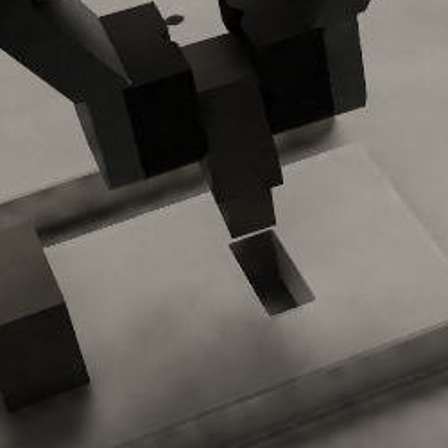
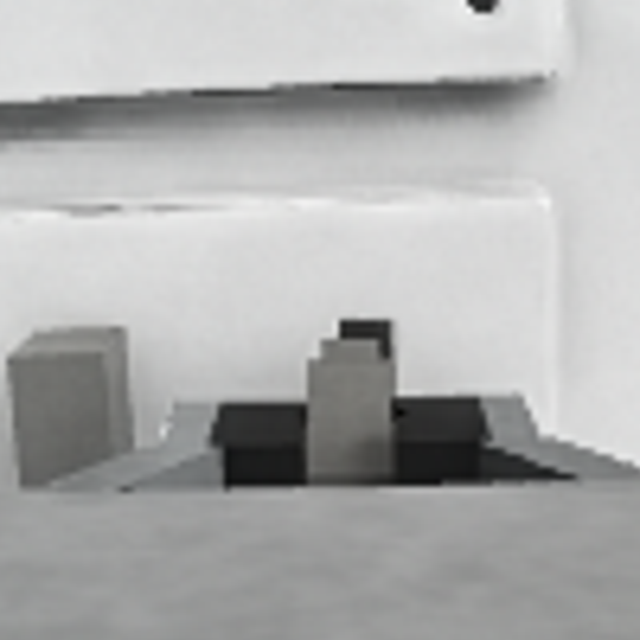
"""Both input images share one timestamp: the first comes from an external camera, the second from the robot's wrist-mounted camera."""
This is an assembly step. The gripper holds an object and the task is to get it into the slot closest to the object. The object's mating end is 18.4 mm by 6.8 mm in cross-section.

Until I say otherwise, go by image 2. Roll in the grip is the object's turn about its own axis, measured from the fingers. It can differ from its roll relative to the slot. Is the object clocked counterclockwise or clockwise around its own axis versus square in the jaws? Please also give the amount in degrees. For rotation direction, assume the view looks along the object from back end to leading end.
Clockwise, 2°
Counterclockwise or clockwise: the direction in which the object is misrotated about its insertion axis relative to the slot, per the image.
clockwise
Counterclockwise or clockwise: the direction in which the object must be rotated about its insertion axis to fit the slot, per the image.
counterclockwise
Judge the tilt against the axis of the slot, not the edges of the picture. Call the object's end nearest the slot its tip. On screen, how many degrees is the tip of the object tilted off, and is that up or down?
10°, up
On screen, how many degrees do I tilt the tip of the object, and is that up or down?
10°, down
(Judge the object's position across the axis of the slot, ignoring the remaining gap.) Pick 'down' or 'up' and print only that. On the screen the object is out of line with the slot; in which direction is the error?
up
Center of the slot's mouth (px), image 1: (270, 271)
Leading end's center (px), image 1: (234, 189)
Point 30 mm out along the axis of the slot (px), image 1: (238, 111)
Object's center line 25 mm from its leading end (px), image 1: (213, 65)
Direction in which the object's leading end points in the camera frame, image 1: [0.06, 0.66, 0.75]
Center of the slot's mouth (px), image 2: (367, 390)
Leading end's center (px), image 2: (349, 409)
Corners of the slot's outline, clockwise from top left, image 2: (335, 319), (393, 317), (398, 459), (341, 461)
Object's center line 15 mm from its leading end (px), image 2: (351, 467)
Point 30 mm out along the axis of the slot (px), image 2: (373, 457)
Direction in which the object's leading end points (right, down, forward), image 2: [-0.01, -0.35, 0.94]
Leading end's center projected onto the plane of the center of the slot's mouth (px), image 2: (348, 378)
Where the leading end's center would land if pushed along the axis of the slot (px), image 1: (252, 269)
